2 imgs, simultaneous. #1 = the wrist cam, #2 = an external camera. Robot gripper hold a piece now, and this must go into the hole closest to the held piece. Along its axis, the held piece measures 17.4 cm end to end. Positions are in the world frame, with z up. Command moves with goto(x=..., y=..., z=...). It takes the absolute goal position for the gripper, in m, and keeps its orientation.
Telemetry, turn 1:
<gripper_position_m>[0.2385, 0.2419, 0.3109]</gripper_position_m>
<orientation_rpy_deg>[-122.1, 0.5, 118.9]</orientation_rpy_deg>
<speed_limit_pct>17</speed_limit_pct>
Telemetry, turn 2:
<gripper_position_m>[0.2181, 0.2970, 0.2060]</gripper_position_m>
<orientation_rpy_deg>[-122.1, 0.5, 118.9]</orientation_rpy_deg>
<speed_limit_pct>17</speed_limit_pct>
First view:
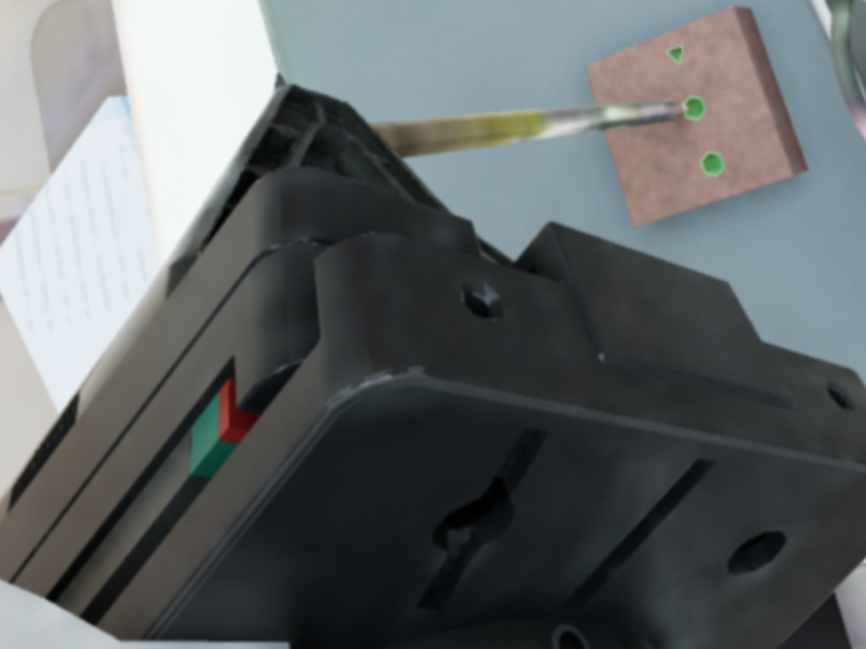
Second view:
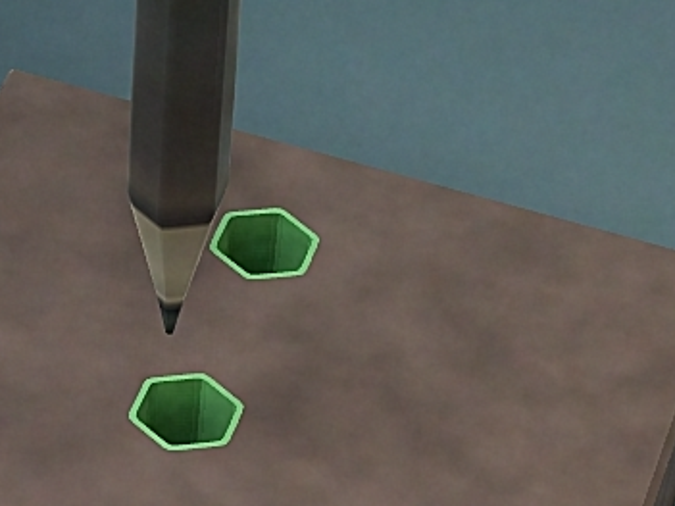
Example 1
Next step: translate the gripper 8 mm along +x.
goto(x=0.2261, y=0.2970, z=0.2060)
